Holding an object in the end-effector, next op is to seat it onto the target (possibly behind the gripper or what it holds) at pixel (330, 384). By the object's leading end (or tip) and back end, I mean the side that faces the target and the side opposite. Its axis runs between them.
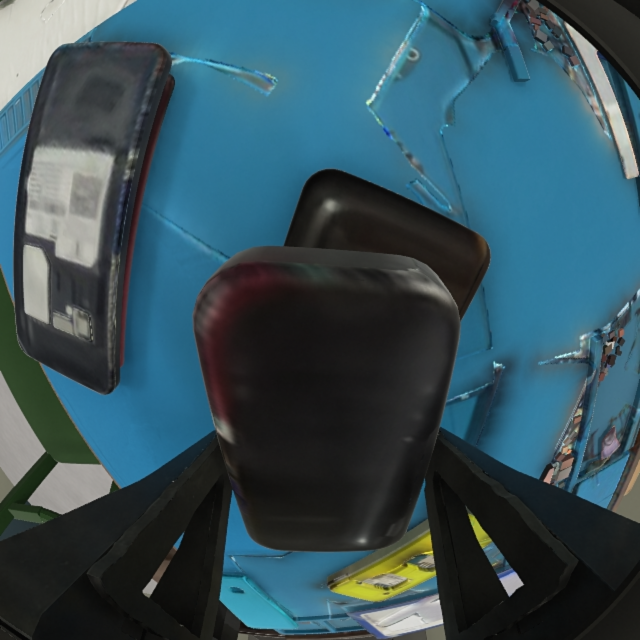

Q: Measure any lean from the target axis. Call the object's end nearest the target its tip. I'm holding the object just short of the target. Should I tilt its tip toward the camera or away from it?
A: Away from the camera.
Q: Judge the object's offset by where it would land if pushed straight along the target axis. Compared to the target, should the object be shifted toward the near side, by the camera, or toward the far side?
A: Toward the near side, 7.5 mm.
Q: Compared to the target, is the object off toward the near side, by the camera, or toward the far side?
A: Toward the far side, 7.5 mm.
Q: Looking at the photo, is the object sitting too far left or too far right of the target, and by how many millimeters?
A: Too far right, 1.2 mm
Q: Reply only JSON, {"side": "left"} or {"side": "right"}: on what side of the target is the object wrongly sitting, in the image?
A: {"side": "right"}
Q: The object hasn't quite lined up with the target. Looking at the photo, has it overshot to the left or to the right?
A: It has overshot to the right.
